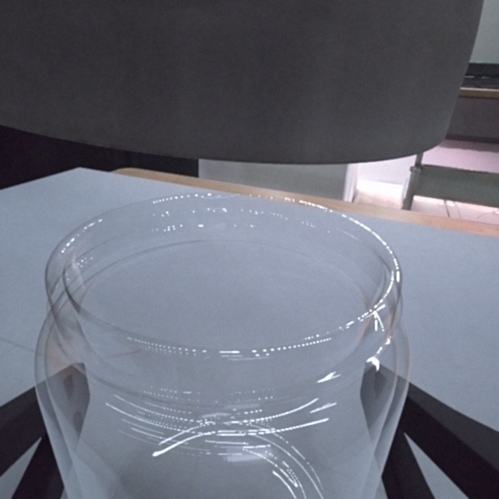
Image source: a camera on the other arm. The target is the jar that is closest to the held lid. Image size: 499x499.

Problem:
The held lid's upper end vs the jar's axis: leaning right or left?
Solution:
Right
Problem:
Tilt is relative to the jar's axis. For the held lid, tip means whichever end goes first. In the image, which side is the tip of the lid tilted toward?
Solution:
Left
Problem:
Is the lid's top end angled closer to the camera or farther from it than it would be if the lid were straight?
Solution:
It's angled closer to the camera.
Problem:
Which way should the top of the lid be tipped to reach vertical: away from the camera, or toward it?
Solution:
away
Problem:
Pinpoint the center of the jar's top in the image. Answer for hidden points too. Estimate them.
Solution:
[229, 241]
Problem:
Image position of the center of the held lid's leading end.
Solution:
[202, 79]
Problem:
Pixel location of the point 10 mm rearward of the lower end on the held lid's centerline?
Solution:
[206, 15]
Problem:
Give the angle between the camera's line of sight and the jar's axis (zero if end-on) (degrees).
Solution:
65.1
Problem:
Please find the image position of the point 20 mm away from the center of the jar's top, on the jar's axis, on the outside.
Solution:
[230, 149]
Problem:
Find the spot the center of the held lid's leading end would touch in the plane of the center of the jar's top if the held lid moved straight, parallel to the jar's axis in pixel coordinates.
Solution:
[204, 240]
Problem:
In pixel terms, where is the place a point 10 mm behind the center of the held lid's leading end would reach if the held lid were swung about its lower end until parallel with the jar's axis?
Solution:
[200, 14]
